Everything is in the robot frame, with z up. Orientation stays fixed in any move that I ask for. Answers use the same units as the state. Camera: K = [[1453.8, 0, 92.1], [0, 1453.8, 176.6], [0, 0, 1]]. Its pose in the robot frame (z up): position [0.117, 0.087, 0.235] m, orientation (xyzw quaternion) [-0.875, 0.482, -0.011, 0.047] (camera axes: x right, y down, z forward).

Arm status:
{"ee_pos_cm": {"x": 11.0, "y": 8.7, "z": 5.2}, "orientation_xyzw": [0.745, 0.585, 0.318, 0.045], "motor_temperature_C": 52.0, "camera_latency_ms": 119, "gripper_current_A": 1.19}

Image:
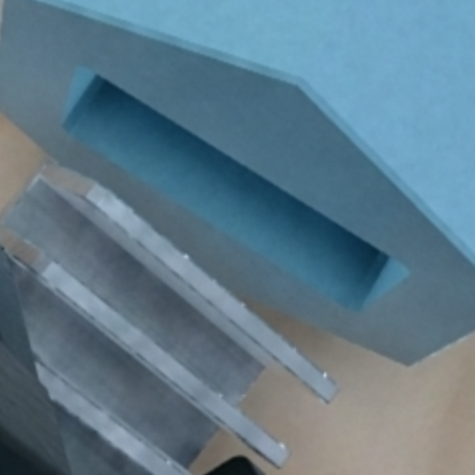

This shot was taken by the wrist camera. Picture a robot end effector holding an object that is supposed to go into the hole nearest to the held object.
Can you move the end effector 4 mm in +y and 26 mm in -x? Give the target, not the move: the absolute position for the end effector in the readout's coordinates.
{"x": 8.4, "y": 9.1, "z": 5.2}

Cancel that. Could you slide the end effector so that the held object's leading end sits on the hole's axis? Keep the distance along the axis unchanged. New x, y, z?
{"x": 11.3, "y": 8.9, "z": 6.4}
